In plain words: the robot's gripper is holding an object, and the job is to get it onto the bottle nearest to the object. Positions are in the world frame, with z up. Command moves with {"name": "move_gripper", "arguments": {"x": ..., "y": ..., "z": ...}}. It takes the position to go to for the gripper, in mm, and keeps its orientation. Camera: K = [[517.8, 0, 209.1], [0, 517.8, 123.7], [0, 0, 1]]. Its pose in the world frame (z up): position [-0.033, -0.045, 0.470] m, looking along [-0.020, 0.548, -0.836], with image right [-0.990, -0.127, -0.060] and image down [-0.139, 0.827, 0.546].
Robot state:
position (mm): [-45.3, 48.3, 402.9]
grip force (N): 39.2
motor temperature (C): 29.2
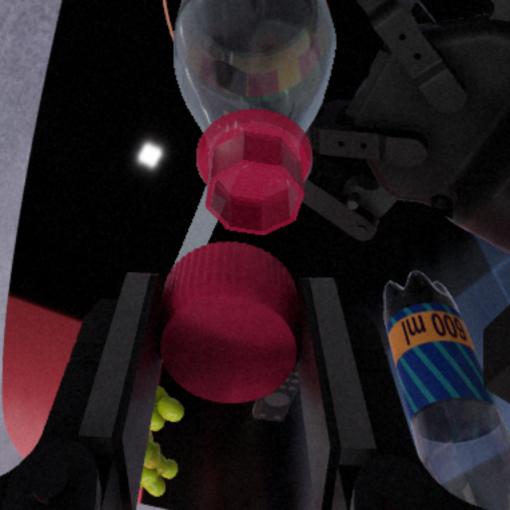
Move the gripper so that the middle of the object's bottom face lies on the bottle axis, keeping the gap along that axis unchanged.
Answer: {"name": "move_gripper", "arguments": {"x": -49.1, "y": 36.3, "z": 402.9}}

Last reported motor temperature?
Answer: 29.2 C
